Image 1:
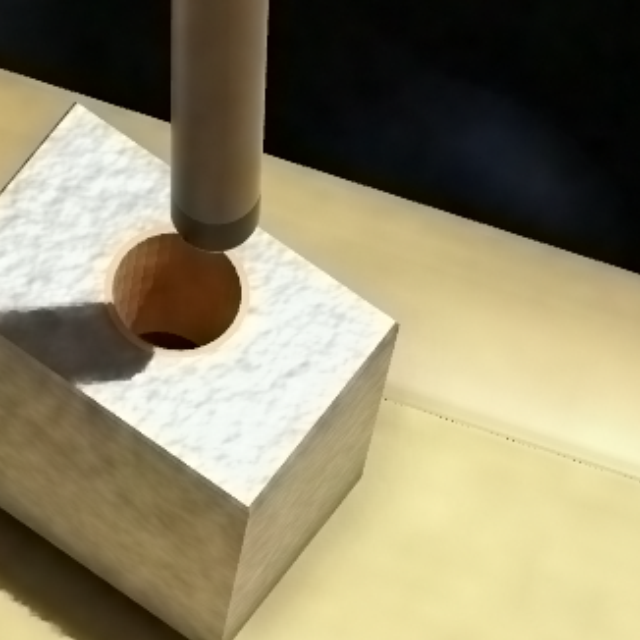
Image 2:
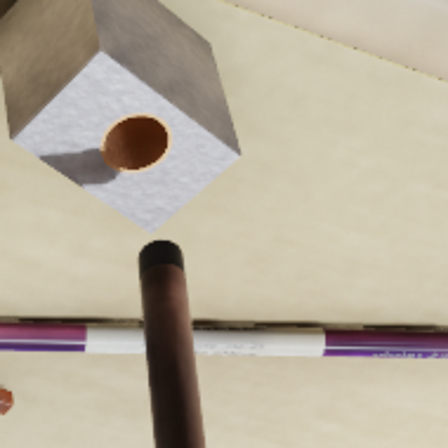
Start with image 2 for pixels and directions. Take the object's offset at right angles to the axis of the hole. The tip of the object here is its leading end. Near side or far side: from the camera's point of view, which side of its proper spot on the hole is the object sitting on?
Far side
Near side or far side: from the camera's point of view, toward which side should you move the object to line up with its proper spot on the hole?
Near side
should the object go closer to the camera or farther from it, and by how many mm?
closer to the camera, 4.4 mm
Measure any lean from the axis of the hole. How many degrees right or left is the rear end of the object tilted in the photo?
4° left.
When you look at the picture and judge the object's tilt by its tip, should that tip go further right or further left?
The tip should go further left.
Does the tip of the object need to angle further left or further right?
Further left
